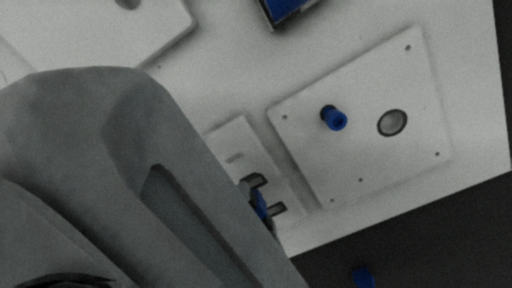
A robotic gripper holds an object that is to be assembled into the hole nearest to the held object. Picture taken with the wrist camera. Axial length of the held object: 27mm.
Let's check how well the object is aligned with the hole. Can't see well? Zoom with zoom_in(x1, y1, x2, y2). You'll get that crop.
zoom_in(200, 140, 300, 240)
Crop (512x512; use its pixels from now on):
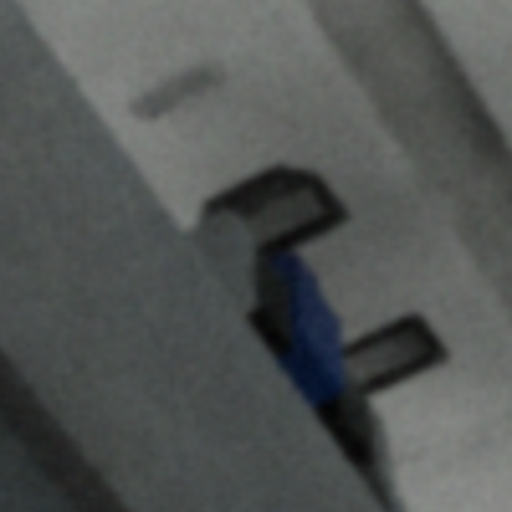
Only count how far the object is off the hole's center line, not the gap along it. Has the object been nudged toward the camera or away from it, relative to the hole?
Away from it
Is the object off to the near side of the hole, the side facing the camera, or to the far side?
far
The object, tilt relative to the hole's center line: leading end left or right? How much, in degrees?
1° right
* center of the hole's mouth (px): (266, 217)
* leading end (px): (260, 288)
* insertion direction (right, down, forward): [0.00, -0.42, 0.91]
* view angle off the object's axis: 32°
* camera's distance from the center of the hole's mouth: 18.4 cm
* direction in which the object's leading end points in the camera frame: [0.01, -0.30, 0.95]
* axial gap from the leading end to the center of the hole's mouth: 13.0 mm
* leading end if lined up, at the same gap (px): (264, 266)
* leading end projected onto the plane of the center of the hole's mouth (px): (262, 238)
